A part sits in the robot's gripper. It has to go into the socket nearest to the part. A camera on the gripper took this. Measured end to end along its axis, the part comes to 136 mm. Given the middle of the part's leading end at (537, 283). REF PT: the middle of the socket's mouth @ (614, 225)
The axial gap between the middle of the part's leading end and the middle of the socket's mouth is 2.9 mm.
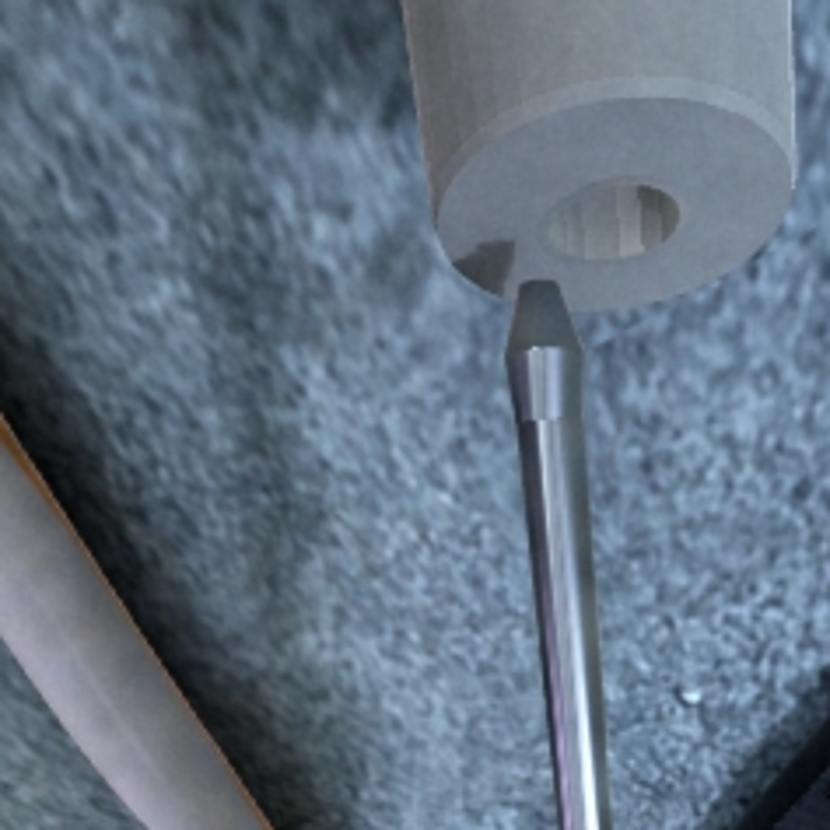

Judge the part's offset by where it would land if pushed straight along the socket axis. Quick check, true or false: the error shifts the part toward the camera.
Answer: True
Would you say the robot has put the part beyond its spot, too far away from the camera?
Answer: No
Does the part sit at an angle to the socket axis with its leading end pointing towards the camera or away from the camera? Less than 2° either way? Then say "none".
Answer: Towards
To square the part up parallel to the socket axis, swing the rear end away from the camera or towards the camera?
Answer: Towards
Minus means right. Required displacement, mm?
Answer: -4.3 mm
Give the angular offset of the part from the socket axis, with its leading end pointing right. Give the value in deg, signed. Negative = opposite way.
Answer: 1
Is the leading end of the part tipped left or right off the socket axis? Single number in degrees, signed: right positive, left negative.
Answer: 1
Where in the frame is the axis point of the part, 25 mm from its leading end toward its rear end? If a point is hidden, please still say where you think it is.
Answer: (585, 766)
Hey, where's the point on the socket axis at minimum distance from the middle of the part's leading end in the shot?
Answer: (620, 292)
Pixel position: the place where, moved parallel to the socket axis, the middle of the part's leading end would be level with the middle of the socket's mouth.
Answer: (529, 213)
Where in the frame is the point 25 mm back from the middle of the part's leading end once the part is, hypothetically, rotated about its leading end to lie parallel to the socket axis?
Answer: (593, 778)
